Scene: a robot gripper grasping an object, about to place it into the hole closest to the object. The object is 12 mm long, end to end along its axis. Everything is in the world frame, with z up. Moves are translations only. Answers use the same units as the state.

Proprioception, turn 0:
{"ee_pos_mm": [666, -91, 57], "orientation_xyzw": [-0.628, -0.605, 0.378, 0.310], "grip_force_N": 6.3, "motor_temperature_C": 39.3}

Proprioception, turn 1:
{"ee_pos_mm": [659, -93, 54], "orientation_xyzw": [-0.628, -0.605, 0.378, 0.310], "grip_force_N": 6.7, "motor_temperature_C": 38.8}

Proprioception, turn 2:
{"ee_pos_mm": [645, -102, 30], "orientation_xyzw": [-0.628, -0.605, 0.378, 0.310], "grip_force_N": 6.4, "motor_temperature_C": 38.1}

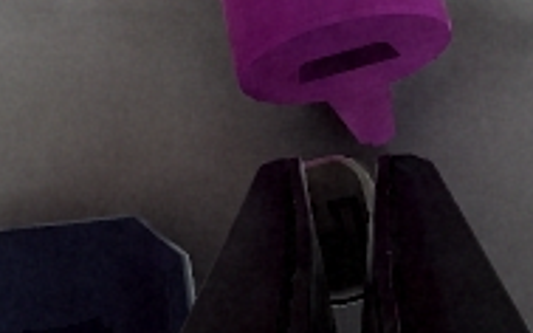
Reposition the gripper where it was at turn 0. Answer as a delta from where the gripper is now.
[21, 11, 27]
